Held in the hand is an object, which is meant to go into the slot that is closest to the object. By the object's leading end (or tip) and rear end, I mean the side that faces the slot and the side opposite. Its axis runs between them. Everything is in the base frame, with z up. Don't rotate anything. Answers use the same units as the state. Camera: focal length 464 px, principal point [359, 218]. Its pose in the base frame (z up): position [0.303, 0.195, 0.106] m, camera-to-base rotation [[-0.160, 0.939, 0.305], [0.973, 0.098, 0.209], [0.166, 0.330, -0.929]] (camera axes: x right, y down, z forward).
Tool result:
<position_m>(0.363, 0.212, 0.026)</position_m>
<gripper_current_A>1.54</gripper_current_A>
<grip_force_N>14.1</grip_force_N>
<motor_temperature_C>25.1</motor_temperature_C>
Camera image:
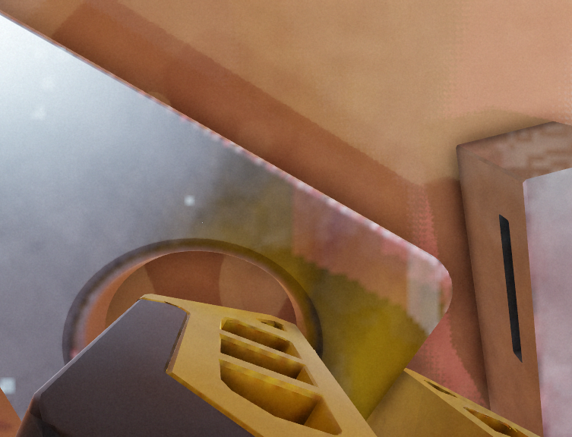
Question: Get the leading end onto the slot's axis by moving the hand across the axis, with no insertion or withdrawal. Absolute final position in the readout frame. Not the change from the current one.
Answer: (0.374, 0.216, 0.017)
